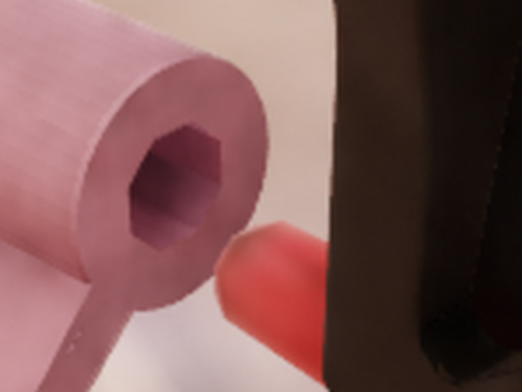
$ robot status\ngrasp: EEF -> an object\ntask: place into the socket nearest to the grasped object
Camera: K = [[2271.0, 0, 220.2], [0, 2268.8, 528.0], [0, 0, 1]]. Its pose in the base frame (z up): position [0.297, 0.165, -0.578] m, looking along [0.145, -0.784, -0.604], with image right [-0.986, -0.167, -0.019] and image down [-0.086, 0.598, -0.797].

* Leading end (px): (226, 252)
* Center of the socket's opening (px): (176, 187)
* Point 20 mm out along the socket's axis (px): (359, 274)
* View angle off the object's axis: 58 degrees
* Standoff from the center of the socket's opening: 5.4 mm
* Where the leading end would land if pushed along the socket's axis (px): (179, 229)
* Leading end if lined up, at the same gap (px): (223, 209)
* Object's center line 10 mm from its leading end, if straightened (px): (317, 296)

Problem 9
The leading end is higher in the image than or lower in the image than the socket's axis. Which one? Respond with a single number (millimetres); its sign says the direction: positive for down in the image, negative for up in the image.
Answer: +2.9

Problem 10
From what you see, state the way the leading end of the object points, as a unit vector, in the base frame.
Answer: [0.82, -0.56, 0.13]

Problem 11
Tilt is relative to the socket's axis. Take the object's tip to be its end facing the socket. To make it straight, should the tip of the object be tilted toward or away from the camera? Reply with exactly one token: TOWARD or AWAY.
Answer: AWAY

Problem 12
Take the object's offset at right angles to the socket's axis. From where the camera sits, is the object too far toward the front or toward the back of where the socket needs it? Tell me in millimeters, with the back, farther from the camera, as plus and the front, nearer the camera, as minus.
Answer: +2.7 mm

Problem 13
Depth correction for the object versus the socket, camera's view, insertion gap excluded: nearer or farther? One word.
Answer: nearer

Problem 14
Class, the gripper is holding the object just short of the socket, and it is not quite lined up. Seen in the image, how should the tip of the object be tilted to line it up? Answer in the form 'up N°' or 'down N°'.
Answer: down 5°

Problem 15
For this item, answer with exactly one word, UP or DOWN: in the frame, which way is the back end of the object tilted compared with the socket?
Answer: DOWN

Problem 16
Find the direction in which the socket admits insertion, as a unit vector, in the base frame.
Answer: [0.81, -0.58, 0.00]
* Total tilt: 7 degrees
